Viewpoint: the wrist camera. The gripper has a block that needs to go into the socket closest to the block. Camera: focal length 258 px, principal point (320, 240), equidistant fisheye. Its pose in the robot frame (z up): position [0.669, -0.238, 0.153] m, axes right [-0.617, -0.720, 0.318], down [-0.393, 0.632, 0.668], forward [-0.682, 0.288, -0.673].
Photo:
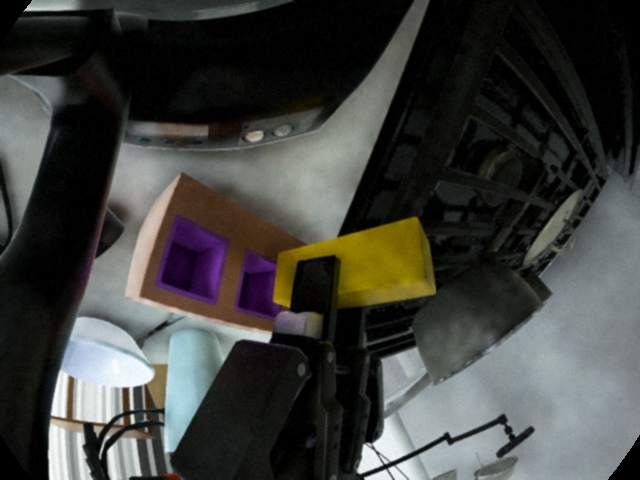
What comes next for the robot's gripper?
Swing the block's rear end 2.4 degrees down in the image and 6.6 degrees closer to the camera, pivoting on its leading end. Shift the block 14.4 mm closer to the camera. Then push it straight in.
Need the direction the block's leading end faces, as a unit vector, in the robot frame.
[0.09, 0.89, -0.45]
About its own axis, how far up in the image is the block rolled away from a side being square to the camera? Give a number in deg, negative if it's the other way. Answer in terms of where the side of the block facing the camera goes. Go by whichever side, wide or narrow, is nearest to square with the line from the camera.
23.3
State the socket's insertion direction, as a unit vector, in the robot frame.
[0.00, 0.85, -0.52]
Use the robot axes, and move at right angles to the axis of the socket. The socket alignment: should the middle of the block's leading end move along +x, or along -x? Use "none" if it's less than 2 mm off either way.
+x
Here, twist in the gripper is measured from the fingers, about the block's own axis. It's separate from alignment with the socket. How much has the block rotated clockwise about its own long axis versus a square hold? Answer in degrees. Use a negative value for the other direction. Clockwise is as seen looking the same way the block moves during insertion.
-0.6
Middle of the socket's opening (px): (262, 286)
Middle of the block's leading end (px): (290, 283)
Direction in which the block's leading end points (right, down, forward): [-0.84, 0.23, 0.49]
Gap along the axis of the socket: 7.5 mm
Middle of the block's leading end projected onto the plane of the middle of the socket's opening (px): (281, 284)
